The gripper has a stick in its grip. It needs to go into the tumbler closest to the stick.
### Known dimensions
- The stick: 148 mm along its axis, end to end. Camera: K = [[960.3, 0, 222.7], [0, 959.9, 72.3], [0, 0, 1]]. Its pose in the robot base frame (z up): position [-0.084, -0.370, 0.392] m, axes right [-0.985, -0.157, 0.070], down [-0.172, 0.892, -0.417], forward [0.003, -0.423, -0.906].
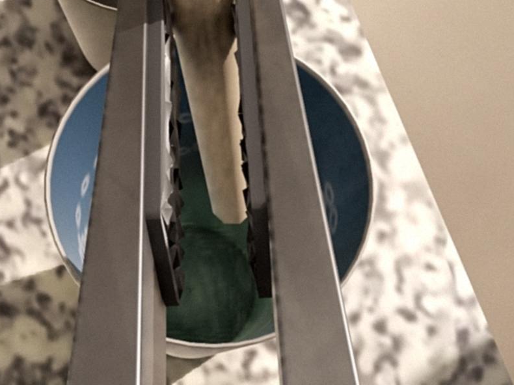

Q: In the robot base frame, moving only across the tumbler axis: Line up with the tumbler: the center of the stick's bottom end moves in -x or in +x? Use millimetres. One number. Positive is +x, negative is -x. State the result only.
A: 7

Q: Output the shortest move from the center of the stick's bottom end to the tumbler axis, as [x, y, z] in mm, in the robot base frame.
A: [6.6, -6.8, 0.0]

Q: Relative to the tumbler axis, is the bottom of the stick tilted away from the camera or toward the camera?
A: away

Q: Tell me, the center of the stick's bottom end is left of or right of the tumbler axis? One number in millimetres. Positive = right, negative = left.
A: 7

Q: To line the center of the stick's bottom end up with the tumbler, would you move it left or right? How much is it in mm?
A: left, 7 mm

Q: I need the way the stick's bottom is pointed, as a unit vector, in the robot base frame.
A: [-0.12, -0.03, -0.99]

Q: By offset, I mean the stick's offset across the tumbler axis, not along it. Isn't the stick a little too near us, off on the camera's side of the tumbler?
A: Yes

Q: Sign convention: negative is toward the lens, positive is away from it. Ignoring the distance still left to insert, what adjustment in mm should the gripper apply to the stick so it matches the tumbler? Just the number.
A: 6

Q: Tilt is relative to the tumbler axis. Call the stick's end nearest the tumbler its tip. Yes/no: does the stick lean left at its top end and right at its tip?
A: yes

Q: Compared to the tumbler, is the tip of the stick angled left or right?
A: Right.
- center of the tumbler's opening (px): [211, 178]
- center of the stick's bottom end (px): [232, 205]
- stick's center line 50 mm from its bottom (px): [222, 140]
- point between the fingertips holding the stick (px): [204, 24]
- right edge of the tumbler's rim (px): [369, 214]
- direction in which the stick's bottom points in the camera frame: [0.05, 0.41, 0.91]
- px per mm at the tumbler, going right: 3.7
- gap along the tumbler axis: 2 mm
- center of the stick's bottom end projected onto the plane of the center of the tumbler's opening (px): [231, 206]
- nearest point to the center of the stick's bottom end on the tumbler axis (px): [211, 176]
